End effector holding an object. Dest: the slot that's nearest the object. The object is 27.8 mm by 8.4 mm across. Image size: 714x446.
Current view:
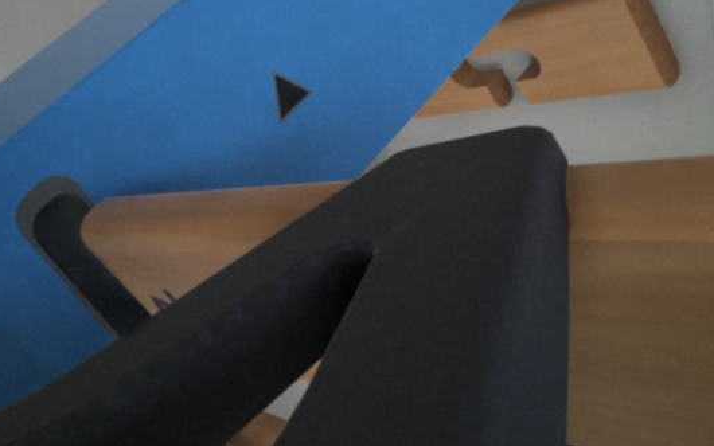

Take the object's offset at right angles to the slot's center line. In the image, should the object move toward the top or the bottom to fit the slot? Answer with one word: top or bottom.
bottom

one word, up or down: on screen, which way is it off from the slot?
up

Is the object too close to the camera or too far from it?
Too far

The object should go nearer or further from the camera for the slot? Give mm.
Nearer, 2 mm.

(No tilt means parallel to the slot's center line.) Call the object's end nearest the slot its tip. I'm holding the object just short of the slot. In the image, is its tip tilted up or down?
Down

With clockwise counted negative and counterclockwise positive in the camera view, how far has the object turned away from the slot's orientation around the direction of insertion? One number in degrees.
+2°

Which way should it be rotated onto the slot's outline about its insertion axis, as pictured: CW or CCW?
CW

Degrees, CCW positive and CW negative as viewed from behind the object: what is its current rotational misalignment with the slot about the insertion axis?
2°

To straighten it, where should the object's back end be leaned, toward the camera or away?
It should be leaned away from the camera.

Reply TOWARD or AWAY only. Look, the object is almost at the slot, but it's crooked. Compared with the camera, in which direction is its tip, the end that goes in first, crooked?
AWAY
